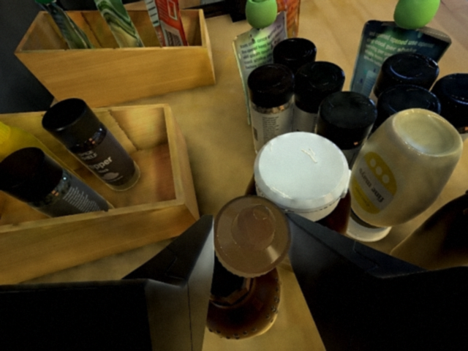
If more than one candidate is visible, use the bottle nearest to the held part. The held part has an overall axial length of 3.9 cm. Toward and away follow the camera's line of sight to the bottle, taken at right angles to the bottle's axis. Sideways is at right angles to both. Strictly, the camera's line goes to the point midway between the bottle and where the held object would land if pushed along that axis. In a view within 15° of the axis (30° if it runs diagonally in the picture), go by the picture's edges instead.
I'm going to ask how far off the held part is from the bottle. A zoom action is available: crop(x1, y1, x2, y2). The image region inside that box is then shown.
crop(140, 120, 350, 330)
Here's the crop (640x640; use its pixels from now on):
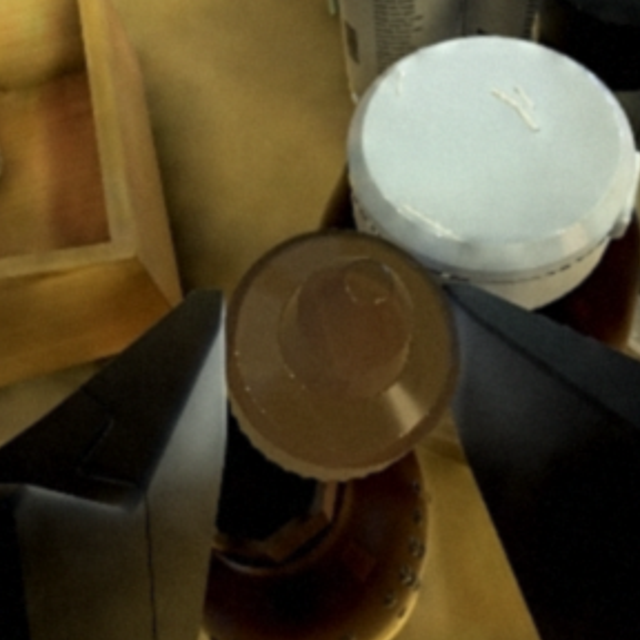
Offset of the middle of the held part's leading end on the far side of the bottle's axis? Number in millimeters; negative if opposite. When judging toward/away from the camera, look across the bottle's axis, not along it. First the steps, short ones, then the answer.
Bottom at (330, 366), bottle at (250, 458)
Gap along the axis ≈ 7.3 mm
Pushed straight on, it lands at (334, 382)
Its miss has a component of 24.3 px further from the camera
Scale that way ≈ 6.76 px/mm
Offset = 24.3 / 6.76 = 3.6 mm
Final answer: 3.6
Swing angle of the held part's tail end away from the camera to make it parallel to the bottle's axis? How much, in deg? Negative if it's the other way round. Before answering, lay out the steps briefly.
Bottom at (330, 366)
30 mm back along its center line: (357, 307)
If it were straight, that would be at (304, 281)
The difference has a component of 45.8 px nearer to the camera
At about 8.61 px/mm, that's 45.8 / 8.61 = 5.3 mm
Its tail end leans asin(5.3 / 30) = 10° that way, so its bottom points further from the camera
Final answer: 10
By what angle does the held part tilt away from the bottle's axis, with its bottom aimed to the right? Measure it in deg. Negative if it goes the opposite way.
-7
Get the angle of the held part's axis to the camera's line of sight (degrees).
13
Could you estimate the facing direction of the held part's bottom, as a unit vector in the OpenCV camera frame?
[-0.05, 0.44, 0.90]
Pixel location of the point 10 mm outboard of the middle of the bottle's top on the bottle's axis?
(236, 442)
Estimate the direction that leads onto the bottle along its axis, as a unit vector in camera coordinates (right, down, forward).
[0.14, 0.53, 0.84]
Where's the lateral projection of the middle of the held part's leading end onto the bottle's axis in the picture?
(240, 447)
